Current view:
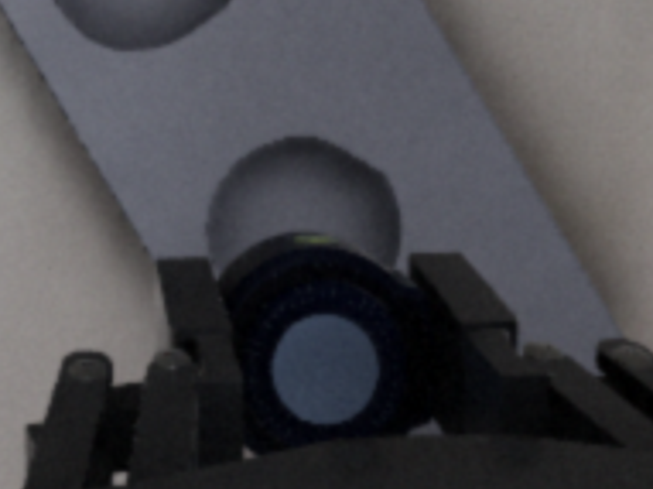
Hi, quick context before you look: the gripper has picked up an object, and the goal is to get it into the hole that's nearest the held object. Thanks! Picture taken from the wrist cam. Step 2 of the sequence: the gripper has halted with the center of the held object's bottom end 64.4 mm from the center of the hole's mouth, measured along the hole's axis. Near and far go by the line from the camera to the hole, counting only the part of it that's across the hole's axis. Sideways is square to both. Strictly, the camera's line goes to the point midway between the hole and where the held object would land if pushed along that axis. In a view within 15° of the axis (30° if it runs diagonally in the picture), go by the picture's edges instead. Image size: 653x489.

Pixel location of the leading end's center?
(311, 338)
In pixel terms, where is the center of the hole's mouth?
(304, 229)
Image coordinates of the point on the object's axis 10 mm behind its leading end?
(328, 363)
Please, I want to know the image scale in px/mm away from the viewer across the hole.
5.4
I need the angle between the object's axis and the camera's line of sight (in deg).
21
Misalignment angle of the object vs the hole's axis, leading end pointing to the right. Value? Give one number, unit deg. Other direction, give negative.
-3
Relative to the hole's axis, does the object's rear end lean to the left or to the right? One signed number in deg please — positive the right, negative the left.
+3
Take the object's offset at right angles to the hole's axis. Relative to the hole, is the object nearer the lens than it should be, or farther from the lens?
Nearer
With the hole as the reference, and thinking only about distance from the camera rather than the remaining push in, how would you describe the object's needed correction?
Further from the camera
